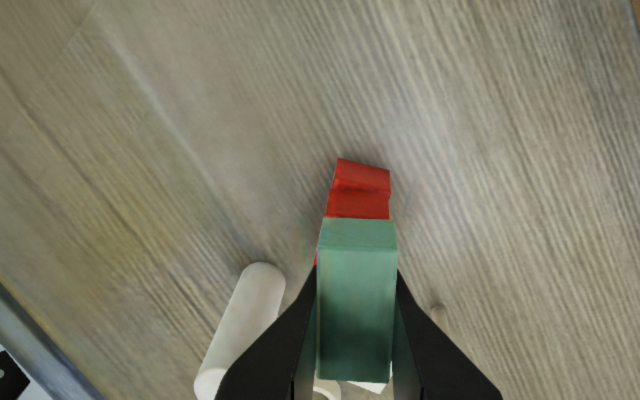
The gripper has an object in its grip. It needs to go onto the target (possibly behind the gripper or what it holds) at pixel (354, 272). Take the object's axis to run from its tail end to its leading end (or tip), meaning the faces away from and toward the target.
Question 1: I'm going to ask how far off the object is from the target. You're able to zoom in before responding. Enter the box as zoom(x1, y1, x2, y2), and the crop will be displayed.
zoom(220, 120, 500, 400)
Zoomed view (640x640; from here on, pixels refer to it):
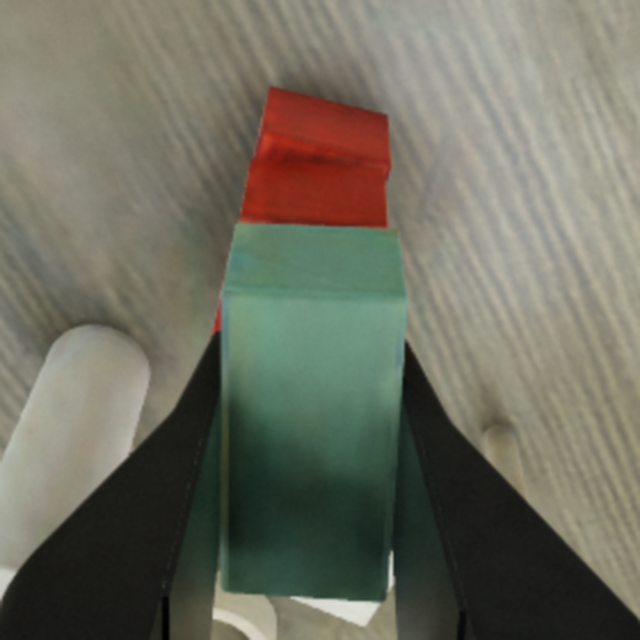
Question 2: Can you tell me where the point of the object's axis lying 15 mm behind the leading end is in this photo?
(309, 412)
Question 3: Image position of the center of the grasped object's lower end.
(311, 370)
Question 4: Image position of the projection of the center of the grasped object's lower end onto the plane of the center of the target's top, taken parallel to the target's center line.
(313, 326)
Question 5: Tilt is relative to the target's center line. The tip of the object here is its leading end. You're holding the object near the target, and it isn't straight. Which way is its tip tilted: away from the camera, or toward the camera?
away
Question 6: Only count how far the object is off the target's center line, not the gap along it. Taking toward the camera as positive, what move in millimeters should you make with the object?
-5.8 mm
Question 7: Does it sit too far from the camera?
No.
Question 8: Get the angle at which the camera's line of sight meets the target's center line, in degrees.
33.2
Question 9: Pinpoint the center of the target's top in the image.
(308, 349)
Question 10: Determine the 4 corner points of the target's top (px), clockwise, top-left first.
(236, 216), (390, 224), (372, 470), (234, 461)
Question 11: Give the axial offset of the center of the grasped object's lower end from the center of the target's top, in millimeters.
16.0
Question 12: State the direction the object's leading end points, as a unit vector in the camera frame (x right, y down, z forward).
[0.09, -0.34, 0.94]
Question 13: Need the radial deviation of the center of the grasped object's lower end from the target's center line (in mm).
5.9
